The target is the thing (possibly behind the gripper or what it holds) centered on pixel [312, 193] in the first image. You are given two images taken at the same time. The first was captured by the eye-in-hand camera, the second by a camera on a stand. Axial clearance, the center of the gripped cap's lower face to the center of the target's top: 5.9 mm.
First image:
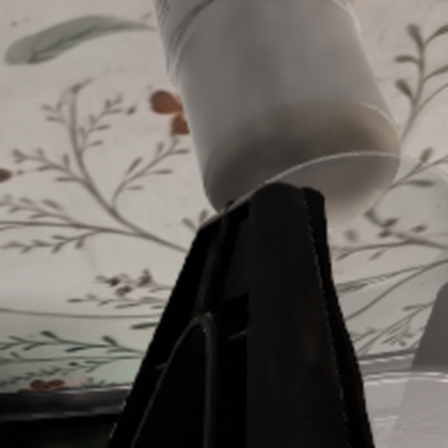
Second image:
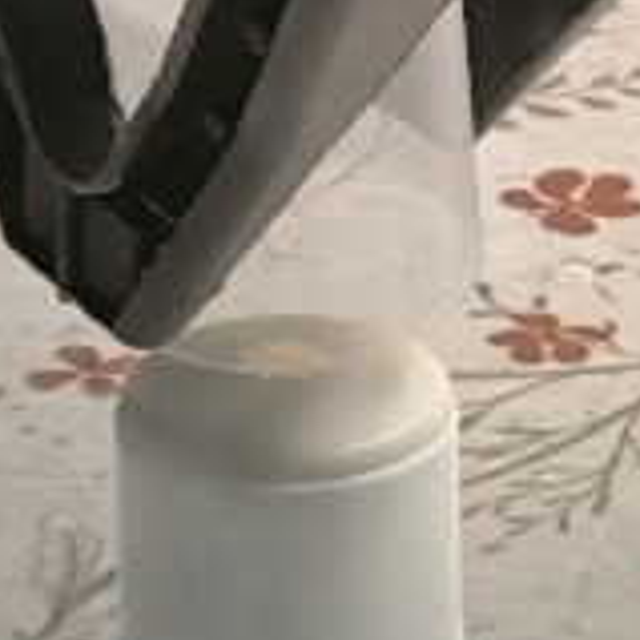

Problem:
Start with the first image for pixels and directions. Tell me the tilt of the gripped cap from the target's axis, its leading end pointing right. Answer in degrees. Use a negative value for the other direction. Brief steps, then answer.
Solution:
Leading end at (350, 229)
20 mm back along its center line: (374, 389)
If it were straight, that would be at (404, 386)
The difference has a component of 29.1 px left
At about 10.14 px/mm, that's 29.1 / 10.14 = 2.9 mm
Its tail end leans asin(2.9 / 20) = 8° that way, so its leading end points right
Answer: 8

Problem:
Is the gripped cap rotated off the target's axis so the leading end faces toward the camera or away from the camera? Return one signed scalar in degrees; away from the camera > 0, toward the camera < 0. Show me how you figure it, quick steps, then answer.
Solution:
If it were straight, the gripped cap would be seen about 56° from end-on
It's seen about 53° from end-on
Its tail end leans 56 - 53 = 3° toward the camera, so its leading end points away from the camera
Answer: 3
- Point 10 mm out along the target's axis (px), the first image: (335, 265)
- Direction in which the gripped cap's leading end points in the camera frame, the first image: [-0.08, -0.70, 0.71]
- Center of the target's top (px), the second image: (285, 359)
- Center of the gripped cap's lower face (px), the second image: (291, 264)
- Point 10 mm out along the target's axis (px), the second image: (282, 225)
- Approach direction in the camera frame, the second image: [0.00, 0.93, 0.36]
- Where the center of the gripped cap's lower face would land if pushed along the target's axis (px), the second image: (293, 342)
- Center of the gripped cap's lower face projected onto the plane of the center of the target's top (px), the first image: (335, 188)
